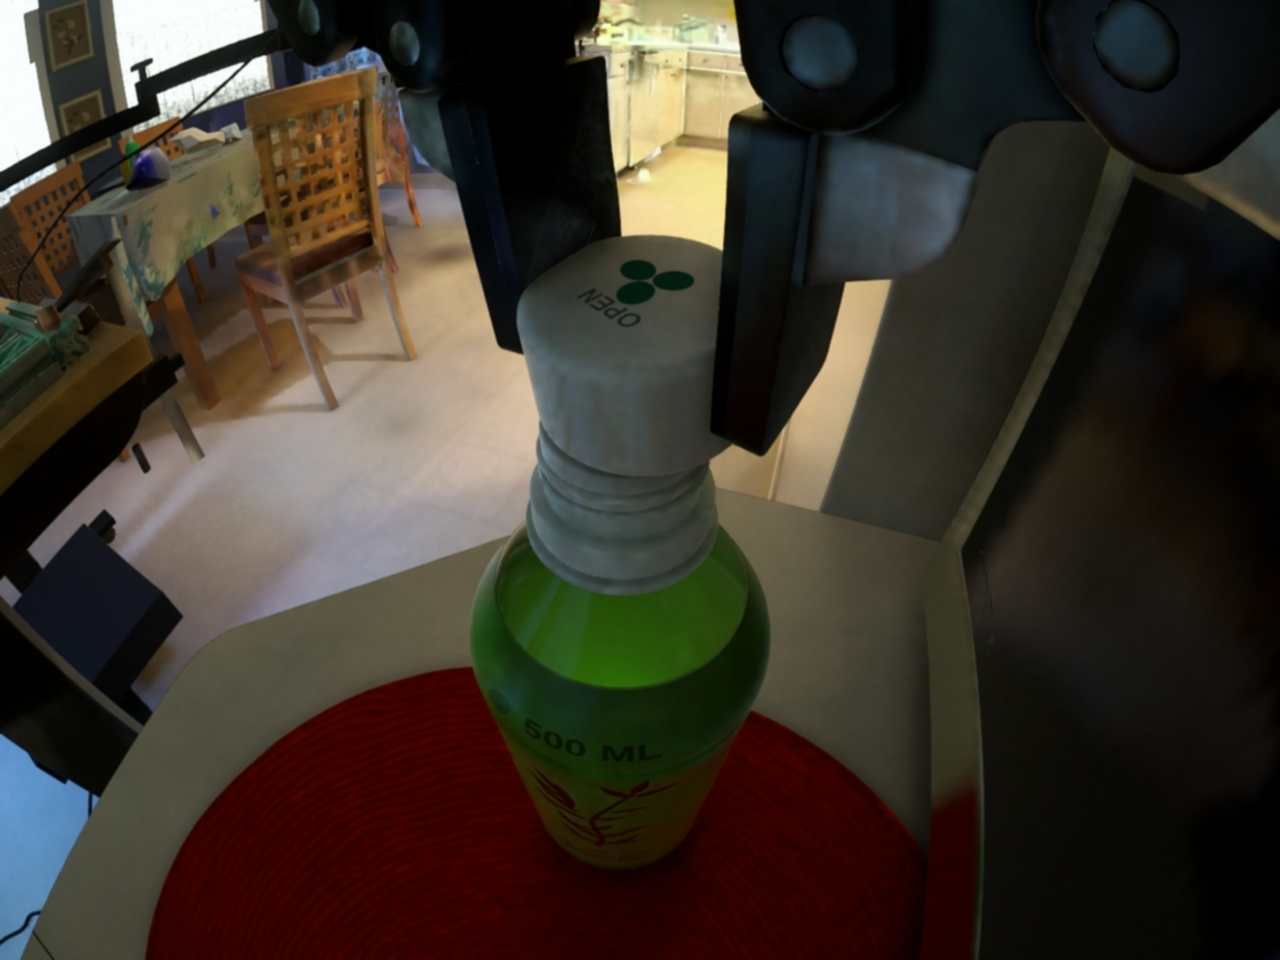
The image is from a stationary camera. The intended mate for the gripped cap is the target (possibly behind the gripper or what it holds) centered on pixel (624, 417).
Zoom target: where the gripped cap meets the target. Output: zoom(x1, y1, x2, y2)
zoom(440, 230, 770, 560)
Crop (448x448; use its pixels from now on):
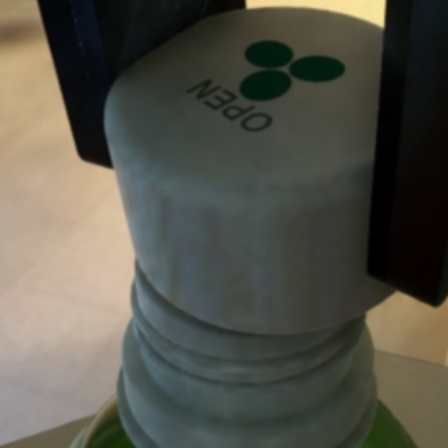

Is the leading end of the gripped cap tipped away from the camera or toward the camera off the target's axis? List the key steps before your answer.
Leading end at (280, 223)
10 mm back along its center line: (275, 146)
If it were straight, that would be at (285, 136)
The difference has a component of 8.2 px toward the camera
At about 5.23 px/mm, that's 8.2 / 5.23 = 1.6 mm
Its upper end leans asin(1.6 / 10) = 9° that way, so its leading end points away from the camera
So: Away

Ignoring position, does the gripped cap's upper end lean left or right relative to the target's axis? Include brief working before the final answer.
Leading end at (280, 223)
10 mm back along its center line: (275, 146)
If it were straight, that would be at (285, 136)
The difference has a component of 9.2 px left
At about 10.75 px/mm, that's 9.2 / 10.75 = 0.9 mm
Its upper end leans asin(0.9 / 10) = 5° that way, so its leading end points right
So: Left

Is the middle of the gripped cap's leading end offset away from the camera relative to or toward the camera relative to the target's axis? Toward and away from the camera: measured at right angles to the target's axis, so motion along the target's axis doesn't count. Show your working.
Leading end at (280, 223), target at (250, 254)
Gap along the axis ≈ 5.4 mm
Pushed straight on, it lands at (278, 264)
Its miss has a component of 9.3 px toward the camera
Scale that way ≈ 5.79 px/mm
Offset = 9.3 / 5.79 = 1.6 mm
So: Toward
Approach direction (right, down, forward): [-0.04, 0.72, 0.69]
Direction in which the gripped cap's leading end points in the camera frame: [0.05, 0.60, 0.80]
